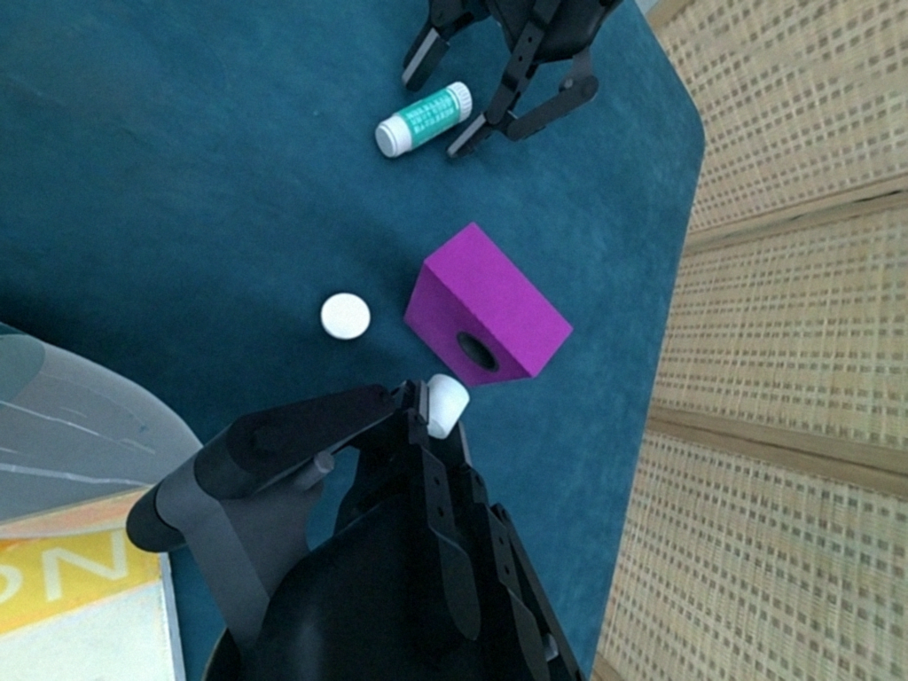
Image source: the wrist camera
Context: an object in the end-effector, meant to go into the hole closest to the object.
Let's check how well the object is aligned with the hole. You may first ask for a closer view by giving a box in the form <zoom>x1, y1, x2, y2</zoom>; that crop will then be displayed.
<zoom>390, 310, 510, 430</zoom>
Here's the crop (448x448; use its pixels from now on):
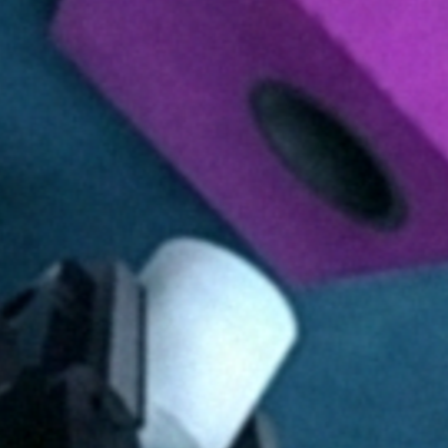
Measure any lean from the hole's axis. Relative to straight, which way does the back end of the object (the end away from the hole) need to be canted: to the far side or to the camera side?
Far side
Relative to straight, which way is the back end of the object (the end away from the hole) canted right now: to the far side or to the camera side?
Camera side
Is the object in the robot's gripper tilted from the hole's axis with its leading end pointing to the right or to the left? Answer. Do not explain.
Left
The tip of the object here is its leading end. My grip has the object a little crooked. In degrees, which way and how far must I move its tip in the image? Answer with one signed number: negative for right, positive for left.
-7°
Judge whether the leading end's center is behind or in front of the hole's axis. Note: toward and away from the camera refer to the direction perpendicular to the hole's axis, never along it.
Behind
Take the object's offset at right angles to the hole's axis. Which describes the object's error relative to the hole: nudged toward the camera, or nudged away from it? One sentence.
It's nudged away from the camera.
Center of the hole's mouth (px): (324, 157)
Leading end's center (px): (224, 295)
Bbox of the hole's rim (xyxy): [261, 93, 392, 218]
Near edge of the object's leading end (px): (250, 265)
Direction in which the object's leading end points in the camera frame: [0.50, -0.64, 0.59]
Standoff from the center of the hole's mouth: 0.024 m
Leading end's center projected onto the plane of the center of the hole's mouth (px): (321, 191)
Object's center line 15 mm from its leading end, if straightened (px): (158, 367)
